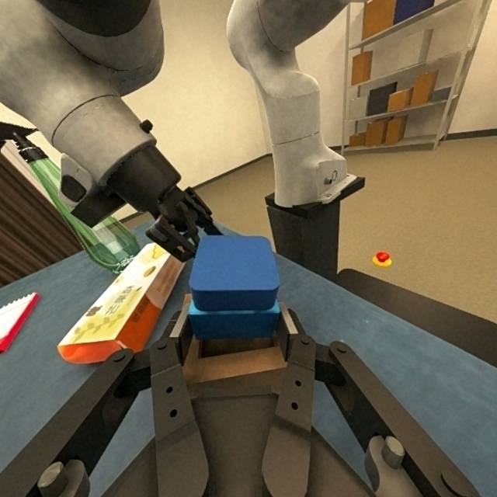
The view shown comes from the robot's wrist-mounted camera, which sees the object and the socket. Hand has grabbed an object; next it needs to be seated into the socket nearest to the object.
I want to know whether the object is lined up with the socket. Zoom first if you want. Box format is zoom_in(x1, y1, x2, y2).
zoom_in(150, 230, 340, 420)
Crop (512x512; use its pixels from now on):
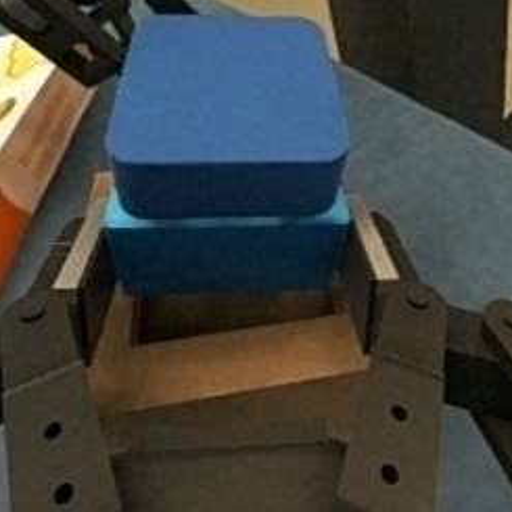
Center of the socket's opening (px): [233, 244]
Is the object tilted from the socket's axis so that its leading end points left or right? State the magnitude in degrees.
Left, 1°
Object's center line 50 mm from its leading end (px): [230, 100]
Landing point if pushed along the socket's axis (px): [230, 230]
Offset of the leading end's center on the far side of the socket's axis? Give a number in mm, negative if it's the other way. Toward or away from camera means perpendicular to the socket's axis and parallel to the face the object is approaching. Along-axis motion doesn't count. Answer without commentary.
6.7
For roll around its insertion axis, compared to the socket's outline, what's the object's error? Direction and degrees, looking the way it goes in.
Clockwise 6°
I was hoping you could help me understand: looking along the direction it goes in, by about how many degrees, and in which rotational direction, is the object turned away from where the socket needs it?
6° clockwise
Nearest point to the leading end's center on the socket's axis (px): [233, 213]
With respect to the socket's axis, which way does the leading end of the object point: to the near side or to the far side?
Far side
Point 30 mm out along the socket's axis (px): [232, 173]
